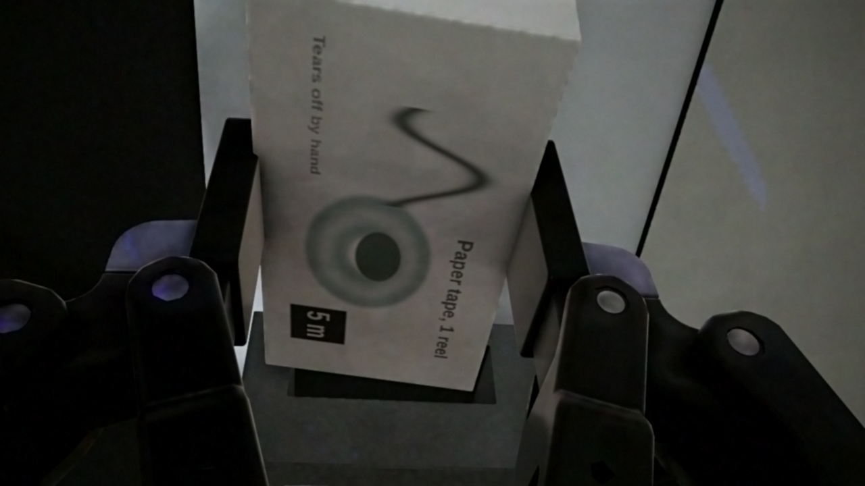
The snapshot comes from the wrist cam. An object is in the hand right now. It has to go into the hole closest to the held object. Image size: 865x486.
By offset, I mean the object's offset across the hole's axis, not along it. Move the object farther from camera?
Yes
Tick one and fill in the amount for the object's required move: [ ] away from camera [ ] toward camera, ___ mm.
Away from camera, 2.4 mm
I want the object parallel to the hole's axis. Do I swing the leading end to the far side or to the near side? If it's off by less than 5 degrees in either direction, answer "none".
none
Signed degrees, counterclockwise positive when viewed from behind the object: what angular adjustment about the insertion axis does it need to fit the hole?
+6
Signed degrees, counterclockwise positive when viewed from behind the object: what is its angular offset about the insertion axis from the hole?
-6
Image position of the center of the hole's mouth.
(393, 369)
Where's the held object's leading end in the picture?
(373, 351)
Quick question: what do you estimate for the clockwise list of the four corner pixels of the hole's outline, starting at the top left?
(294, 335), (489, 345), (497, 404), (286, 396)
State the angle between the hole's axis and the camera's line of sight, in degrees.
36 degrees
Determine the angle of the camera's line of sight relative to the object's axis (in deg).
36 degrees
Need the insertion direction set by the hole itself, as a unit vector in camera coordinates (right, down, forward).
[-0.13, 0.71, 0.69]
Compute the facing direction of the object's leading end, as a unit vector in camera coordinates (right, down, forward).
[-0.14, 0.70, 0.70]
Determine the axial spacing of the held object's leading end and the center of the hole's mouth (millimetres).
9.4 mm
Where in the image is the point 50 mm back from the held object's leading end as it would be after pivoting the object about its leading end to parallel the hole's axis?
(393, 194)
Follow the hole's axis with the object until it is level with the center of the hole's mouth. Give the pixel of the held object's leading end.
(371, 374)
